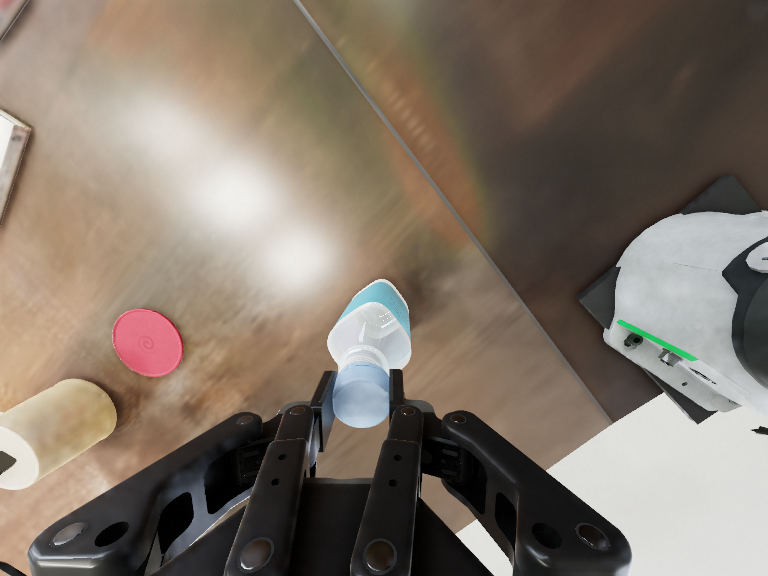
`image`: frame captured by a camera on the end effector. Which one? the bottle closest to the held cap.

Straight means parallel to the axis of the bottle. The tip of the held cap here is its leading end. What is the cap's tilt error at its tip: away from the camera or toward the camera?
The tip is off by 4.2° toward the camera.
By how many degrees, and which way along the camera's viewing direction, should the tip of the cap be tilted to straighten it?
4.2° away from the camera
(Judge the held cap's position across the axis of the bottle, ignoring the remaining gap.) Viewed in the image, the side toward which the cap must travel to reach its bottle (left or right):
Left
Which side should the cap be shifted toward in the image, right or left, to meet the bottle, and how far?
Left, 2.4 mm
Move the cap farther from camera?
Yes
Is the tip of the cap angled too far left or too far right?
Too far left
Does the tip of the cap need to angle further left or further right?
Further right
